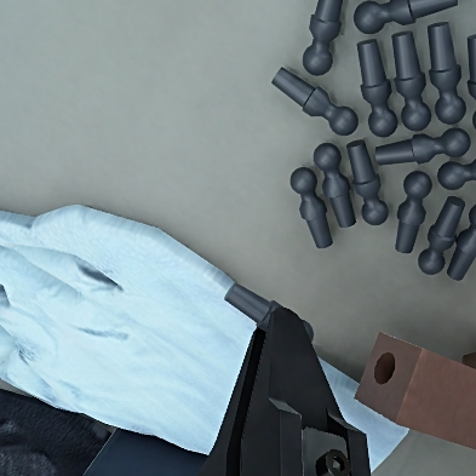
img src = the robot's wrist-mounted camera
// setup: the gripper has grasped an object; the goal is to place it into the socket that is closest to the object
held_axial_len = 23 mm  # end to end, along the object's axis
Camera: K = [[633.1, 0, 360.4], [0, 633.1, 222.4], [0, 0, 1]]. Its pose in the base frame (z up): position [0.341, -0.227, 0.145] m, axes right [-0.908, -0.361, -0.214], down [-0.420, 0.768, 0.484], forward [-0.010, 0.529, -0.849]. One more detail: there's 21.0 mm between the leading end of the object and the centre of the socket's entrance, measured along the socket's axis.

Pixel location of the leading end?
[311, 342]
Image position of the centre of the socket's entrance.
[384, 368]
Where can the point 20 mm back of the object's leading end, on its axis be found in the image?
[241, 298]
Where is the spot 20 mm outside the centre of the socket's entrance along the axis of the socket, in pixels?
[319, 344]
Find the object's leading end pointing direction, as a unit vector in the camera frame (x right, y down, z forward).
[0.78, 0.56, 0.29]
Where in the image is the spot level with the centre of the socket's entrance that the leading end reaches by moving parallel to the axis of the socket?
[379, 367]
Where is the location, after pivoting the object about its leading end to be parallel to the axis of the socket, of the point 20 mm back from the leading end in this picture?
[237, 315]
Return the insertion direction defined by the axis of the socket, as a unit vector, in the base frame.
[-0.88, 0.28, -0.39]
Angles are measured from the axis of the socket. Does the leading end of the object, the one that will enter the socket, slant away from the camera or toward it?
toward
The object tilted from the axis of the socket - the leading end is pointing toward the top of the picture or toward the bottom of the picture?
down
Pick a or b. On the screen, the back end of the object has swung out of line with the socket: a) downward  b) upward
b
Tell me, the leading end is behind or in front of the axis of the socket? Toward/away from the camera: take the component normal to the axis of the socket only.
behind
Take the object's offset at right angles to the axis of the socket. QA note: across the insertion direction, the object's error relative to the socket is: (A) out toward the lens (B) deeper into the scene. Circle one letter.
B
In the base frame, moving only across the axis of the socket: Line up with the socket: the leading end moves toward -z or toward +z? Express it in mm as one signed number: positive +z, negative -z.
1
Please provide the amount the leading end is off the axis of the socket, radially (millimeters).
2 mm
